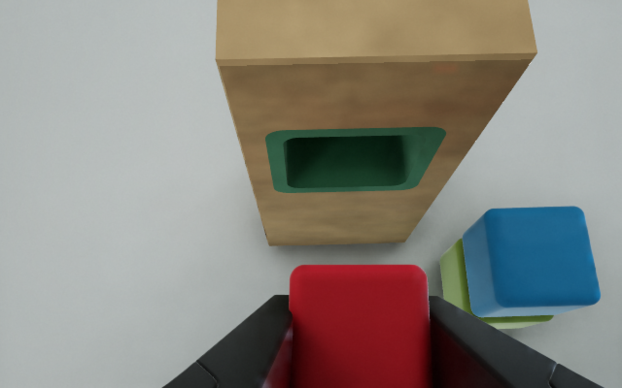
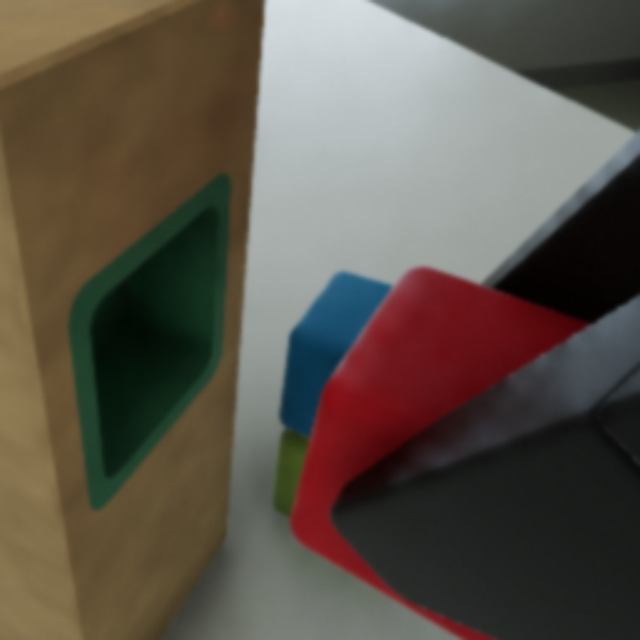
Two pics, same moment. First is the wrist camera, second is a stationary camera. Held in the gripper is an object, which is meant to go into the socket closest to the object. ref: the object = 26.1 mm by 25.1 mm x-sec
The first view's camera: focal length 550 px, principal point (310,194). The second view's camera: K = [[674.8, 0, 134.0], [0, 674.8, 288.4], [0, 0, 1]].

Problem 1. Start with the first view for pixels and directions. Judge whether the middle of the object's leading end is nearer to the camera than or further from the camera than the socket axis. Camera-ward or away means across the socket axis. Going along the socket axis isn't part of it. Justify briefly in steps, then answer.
The first view: leading end at (355,271), socket at (350,164)
The second view: leading end at (344,397), socket at (162,341)
Let g be the gap along the axis, d the offset away from the first view's camera, and s the offset to the right in the first view
s ≈ -0.2 mm
In the first view it looks 21.6 mm out along the axis: 0.93 g + 0.37 d = 21.6
In the second view it looks -2.0 mm across the axis (down is positive): 0.63 d - 0.78 s = -2.0
Solving: g = 24.6 mm, d = -3.4 mm
Answer: Nearer
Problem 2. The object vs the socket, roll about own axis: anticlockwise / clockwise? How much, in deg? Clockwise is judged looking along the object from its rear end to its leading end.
Anticlockwise, 2 degrees
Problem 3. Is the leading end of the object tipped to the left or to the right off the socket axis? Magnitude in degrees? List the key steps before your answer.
Leading end at (355,271)
20 mm back along its center line: (356,375)
If it were straight, that would be at (360,376)
The difference has a component of 3.9 px to the left
At about 5.26 px/mm, that's 3.9 / 5.26 = 0.7 mm
Its rear end leans asin(0.7 / 20) = 2° that way, so its leading end points to the right
Answer: Right, 2 degrees
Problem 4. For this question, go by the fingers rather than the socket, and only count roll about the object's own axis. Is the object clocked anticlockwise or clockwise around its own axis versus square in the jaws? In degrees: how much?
Anticlockwise, 2 degrees
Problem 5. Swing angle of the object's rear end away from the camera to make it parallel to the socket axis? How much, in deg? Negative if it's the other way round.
-3
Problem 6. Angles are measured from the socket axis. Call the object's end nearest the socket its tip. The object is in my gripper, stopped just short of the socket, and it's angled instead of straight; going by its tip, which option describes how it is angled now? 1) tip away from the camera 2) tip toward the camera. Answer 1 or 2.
2
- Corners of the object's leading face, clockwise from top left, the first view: (290,262), (426,262), (406,278), (297,278)
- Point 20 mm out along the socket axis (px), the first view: (355,252)
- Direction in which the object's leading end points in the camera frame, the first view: [0.00, -0.96, 0.26]
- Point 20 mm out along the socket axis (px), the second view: (304,399)
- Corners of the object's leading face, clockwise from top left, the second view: (409,253), (362,403), (279,538), (317,386)
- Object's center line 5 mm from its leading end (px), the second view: (387,417)
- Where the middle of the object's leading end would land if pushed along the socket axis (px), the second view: (160,324)
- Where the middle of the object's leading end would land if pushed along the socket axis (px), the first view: (348,158)
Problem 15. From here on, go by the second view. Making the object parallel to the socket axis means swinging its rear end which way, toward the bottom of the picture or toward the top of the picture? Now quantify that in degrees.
Up, 4 degrees
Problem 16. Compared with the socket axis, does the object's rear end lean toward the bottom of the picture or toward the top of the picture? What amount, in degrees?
Down, 4 degrees
